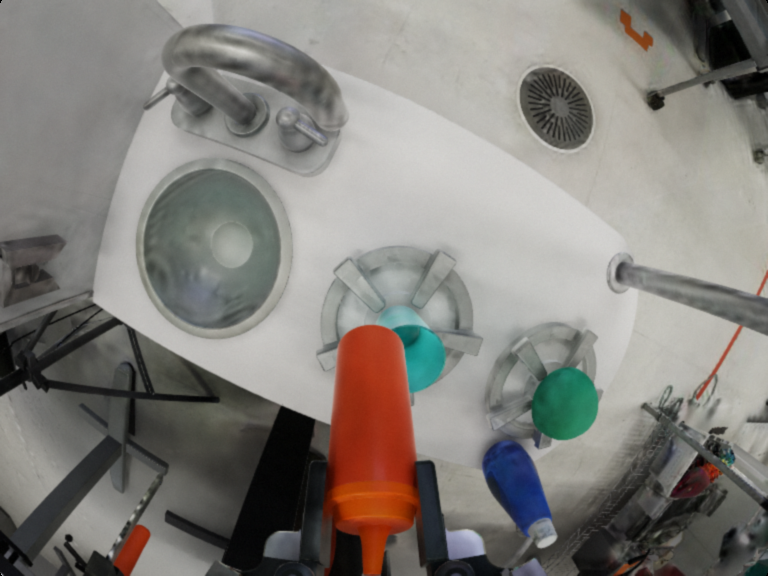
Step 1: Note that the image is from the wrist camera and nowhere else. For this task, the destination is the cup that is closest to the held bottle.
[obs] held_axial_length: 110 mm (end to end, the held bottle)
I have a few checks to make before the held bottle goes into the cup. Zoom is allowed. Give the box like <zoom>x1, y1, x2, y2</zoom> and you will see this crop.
<zoom>130, 116, 590, 576</zoom>
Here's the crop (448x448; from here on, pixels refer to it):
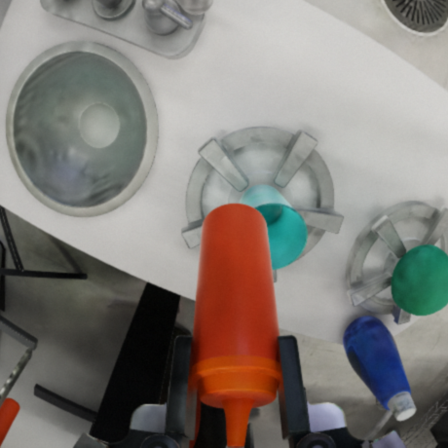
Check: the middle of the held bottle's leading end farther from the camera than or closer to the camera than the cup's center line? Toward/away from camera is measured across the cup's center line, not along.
closer
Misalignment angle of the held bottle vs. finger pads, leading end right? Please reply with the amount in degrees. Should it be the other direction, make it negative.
-2
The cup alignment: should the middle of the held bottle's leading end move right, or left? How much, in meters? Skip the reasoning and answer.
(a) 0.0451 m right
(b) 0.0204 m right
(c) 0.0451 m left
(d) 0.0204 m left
b
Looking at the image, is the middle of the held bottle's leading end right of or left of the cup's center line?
left
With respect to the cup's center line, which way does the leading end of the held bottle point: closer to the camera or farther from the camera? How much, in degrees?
17 degrees closer
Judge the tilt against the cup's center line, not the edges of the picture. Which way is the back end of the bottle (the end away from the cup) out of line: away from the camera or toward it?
Away from the camera
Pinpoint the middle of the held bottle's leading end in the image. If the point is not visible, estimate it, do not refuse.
(234, 228)
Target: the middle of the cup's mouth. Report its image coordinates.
(271, 238)
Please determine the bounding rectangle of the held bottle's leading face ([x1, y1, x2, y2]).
[202, 202, 266, 251]
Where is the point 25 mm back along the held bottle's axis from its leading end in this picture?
(236, 261)
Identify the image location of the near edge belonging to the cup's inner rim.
(265, 205)
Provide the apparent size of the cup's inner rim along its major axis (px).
70
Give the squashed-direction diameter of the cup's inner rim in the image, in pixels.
62
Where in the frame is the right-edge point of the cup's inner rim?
(305, 230)
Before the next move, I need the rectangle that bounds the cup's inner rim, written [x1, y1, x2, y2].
[236, 205, 305, 268]
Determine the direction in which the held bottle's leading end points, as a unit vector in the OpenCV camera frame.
[-0.07, -0.48, 0.87]
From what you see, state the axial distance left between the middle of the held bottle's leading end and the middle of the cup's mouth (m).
0.0304
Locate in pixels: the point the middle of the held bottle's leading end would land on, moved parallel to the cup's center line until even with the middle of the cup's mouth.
(233, 210)
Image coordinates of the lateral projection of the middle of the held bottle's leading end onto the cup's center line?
(278, 259)
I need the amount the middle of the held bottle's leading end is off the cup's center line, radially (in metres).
0.0318
